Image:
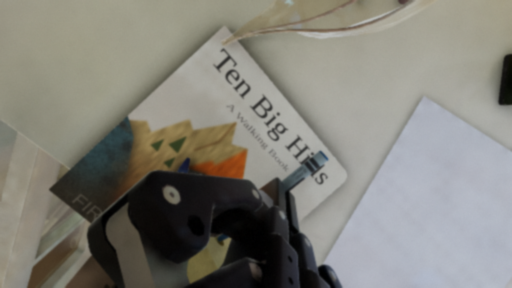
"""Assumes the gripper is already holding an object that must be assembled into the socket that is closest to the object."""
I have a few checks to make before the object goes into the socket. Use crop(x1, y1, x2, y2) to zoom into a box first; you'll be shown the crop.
crop(170, 188, 270, 288)
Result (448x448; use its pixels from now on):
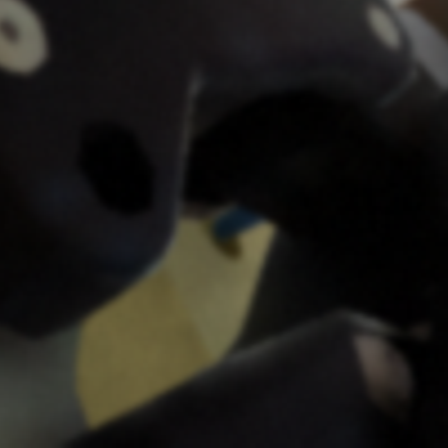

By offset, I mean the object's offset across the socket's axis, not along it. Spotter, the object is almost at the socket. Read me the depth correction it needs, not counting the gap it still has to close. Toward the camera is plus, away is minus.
-6.0 mm

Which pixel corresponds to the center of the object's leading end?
(215, 234)

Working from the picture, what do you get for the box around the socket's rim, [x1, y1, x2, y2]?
[198, 203, 241, 259]

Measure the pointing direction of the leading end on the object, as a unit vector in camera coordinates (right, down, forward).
[-0.76, 0.64, 0.10]

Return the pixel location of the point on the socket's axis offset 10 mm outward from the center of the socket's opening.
(268, 190)

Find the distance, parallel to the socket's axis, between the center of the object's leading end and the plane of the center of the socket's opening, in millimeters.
1.5 mm

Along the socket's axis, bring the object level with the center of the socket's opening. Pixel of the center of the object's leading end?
(207, 240)
